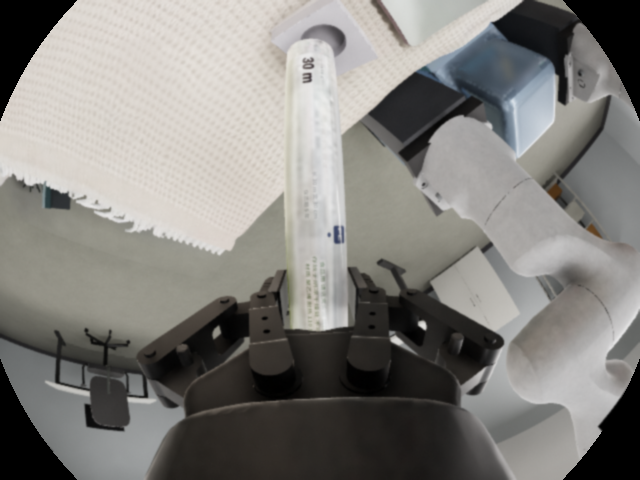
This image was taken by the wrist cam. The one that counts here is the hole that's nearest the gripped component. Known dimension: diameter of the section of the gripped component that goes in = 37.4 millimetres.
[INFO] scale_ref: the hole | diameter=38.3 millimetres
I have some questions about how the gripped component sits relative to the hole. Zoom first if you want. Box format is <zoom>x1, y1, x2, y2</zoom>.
<zoom>160, 0, 400, 240</zoom>
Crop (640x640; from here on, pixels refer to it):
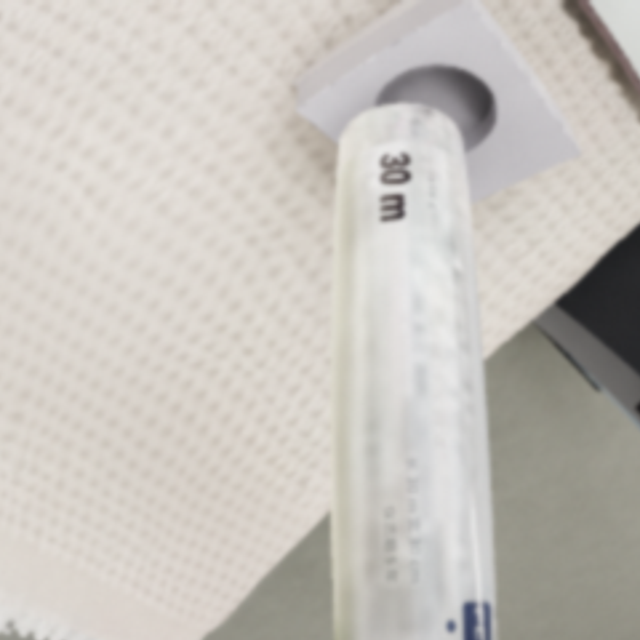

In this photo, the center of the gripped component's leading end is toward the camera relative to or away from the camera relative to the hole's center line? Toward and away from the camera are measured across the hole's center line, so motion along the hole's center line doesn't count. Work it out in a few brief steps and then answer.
Leading end at [400, 142], hole at [435, 114]
Gap along the axis ≈ 10.5 mm
Pushed straight in, it lands at [399, 125]
Its miss has a component of 8.4 px away from the camera
Scale that way ≈ 2.45 px/mm
Offset = 8.4 / 2.45 = 3.4 mm
Answer: away

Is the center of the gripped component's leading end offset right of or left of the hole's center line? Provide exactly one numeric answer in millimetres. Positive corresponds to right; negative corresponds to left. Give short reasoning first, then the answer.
Leading end at [400, 142], hole at [435, 114]
Gap along the axis ≈ 10.5 mm
Pushed straight in, it lands at [399, 125]
Its miss has a component of 36.3 px left
Scale that way ≈ 3.23 px/mm
Offset = 36.3 / 3.23 = 11.2 mm
Answer: -11.2

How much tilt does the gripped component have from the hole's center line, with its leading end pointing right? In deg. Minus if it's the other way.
2

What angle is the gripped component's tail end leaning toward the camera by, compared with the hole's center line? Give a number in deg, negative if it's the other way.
-12
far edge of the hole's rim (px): [438, 159]
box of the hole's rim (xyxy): [372, 65, 497, 159]
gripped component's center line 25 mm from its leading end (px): [402, 199]
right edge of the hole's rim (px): [497, 112]
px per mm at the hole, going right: 3.3
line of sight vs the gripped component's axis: 45°
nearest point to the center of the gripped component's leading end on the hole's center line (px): [437, 130]
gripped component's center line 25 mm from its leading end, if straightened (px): [403, 187]
